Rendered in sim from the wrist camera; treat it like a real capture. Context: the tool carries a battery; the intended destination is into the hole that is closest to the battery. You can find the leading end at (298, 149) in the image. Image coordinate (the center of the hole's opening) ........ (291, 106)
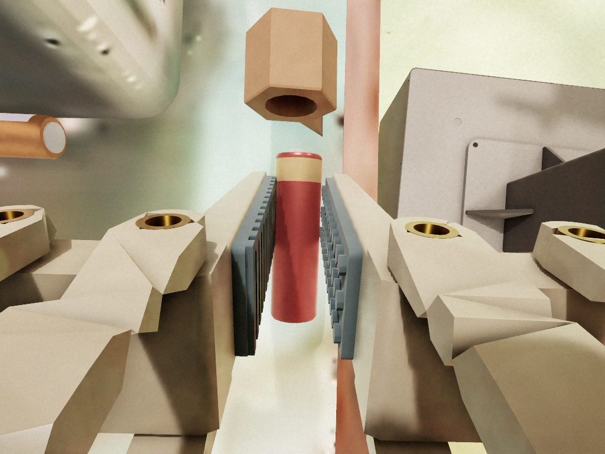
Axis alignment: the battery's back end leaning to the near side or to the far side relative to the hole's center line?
Far side
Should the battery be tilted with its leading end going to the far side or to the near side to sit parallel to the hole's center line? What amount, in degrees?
Far side, 8°
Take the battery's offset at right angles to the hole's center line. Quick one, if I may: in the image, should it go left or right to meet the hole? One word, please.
left
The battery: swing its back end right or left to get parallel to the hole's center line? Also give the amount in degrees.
Right, 1°
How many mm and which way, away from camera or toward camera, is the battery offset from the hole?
5.3 mm away from the camera.
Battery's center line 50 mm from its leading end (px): (293, 317)
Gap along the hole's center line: 10.7 mm
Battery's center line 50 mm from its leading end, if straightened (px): (295, 323)
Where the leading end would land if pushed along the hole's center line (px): (299, 114)
